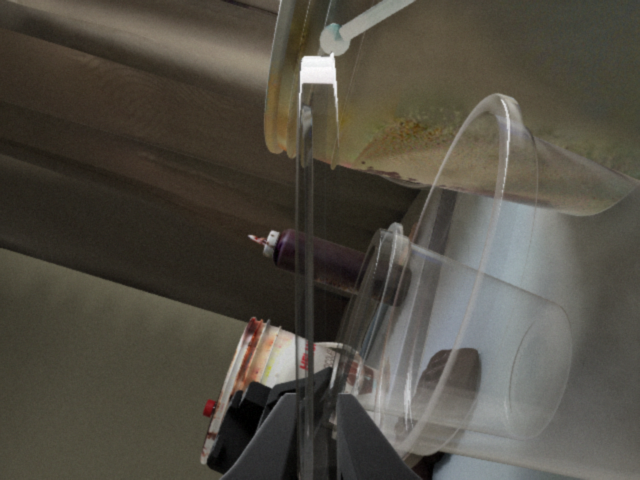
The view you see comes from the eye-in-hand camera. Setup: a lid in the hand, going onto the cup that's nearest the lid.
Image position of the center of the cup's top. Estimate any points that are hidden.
(428, 276)
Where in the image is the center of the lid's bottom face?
(330, 291)
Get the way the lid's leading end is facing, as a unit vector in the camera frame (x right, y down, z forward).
[1.00, 0.00, 0.01]
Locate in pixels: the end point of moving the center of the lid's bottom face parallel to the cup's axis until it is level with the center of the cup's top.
(433, 322)
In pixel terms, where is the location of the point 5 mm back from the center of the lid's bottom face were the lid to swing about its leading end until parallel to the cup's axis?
(313, 286)
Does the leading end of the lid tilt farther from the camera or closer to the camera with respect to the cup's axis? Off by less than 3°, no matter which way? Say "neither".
neither
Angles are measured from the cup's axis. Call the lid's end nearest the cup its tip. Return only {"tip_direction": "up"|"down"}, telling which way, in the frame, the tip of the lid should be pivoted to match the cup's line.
{"tip_direction": "down"}
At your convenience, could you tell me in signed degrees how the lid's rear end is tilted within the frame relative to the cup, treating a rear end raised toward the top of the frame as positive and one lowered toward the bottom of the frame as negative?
-17°
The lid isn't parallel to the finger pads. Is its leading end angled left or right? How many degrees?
right, 90°
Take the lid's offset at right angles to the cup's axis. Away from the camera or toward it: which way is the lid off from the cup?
toward
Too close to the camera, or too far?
Too close.
